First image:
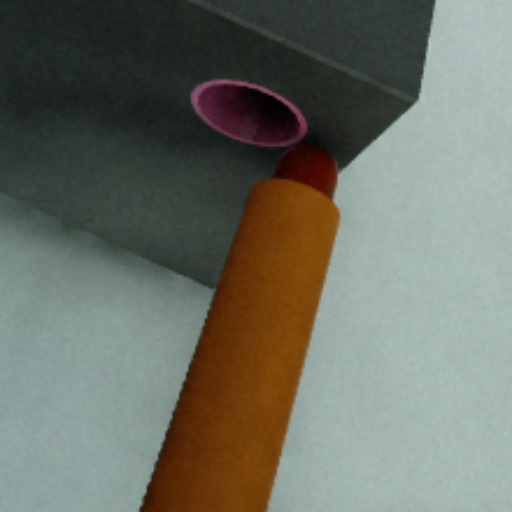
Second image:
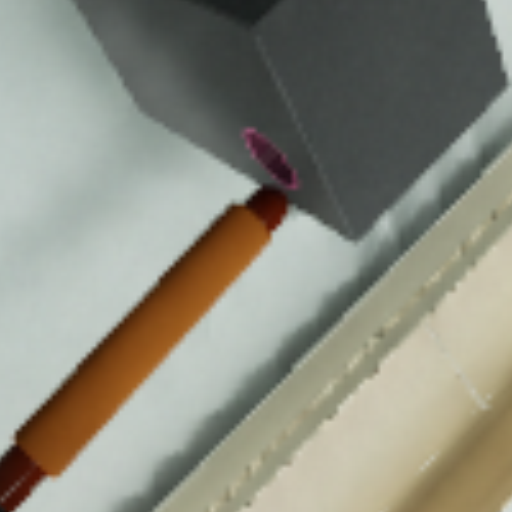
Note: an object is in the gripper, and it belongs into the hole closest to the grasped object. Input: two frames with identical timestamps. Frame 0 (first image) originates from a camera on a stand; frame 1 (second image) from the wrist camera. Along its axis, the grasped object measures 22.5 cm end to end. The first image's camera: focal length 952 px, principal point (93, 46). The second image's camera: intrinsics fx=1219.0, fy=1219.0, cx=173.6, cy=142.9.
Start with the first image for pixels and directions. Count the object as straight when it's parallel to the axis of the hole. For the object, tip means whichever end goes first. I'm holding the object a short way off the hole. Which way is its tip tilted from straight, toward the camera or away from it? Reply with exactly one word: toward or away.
away
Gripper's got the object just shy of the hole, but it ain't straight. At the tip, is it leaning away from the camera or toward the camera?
Away
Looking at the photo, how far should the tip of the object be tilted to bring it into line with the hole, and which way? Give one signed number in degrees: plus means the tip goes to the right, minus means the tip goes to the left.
-3°
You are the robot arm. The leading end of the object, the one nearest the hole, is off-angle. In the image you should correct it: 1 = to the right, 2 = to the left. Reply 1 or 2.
2
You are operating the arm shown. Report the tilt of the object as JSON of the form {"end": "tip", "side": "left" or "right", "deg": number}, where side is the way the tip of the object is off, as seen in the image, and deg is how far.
{"end": "tip", "side": "right", "deg": 3}
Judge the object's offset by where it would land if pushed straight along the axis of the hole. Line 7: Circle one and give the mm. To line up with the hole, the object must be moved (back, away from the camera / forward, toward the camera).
Forward, toward the camera, 4 mm
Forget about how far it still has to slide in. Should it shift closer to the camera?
Yes
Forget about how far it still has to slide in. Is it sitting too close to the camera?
No
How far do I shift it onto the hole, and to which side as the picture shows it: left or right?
8 mm to the left
